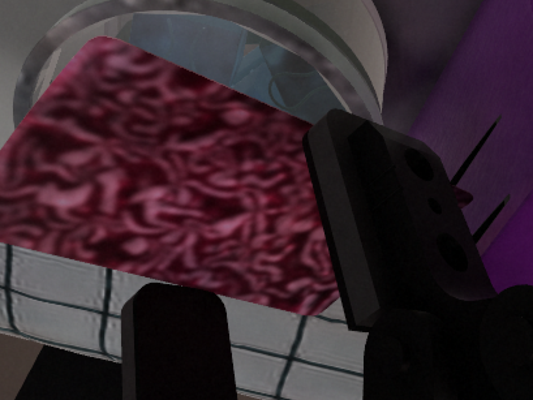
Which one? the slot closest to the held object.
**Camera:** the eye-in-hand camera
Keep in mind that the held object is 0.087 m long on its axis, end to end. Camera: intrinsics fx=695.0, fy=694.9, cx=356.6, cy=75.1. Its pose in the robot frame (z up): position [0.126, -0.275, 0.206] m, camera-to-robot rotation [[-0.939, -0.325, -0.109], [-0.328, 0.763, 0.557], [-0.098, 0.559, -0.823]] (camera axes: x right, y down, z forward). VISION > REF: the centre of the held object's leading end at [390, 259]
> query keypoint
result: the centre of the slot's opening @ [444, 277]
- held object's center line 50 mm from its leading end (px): [207, 196]
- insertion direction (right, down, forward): [0.93, 0.35, 0.13]
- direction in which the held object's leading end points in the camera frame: [0.74, 0.39, 0.55]
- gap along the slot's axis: 13.7 mm
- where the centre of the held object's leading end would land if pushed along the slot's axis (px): [444, 277]
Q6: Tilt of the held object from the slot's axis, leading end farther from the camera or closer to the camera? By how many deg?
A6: farther, 27 degrees
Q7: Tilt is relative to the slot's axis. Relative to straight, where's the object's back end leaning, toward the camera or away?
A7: It's leaning toward the camera.
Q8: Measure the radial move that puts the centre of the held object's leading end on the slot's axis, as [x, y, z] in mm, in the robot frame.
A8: [0.0, -0.3, 0.2]
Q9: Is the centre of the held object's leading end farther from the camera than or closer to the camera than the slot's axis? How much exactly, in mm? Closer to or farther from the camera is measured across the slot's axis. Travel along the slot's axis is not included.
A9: farther, 0.4 mm
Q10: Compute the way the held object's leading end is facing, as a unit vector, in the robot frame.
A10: [-0.88, 0.36, -0.31]
